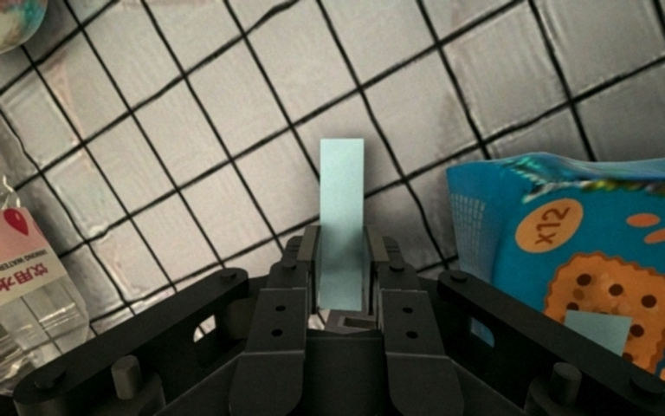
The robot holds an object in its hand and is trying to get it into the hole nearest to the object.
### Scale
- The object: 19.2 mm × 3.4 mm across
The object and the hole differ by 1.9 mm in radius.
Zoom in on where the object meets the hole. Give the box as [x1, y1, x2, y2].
[240, 140, 490, 390]
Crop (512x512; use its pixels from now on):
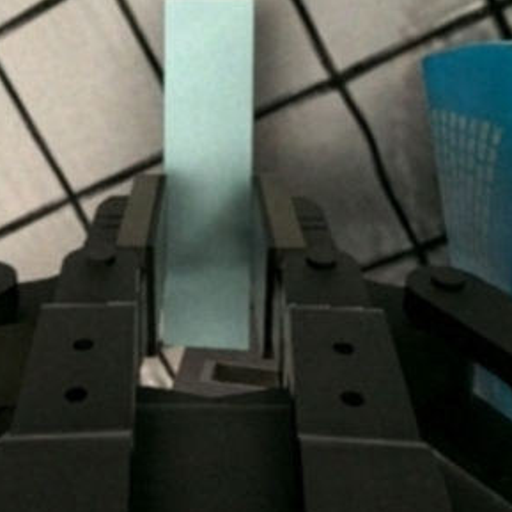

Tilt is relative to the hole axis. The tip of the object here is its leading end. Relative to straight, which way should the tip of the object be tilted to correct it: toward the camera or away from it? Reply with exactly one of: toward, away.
away

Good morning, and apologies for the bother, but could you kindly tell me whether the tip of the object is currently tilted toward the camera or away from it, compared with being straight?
Toward

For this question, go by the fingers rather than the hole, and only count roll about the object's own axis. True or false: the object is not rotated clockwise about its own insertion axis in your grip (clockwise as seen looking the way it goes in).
False

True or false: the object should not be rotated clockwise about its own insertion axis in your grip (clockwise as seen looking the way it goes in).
True

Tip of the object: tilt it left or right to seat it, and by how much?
Left by 2°

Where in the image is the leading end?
(206, 344)

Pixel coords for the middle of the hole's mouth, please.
(263, 378)

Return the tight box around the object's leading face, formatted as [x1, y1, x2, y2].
[162, 339, 250, 350]

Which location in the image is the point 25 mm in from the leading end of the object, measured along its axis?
(207, 233)

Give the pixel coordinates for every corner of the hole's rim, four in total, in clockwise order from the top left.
(214, 362), (315, 375), (314, 394), (209, 380)

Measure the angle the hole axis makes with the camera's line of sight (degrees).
56°

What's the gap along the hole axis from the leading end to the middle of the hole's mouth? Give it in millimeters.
7.8 mm

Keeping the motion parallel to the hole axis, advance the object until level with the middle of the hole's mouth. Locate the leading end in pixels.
(205, 375)
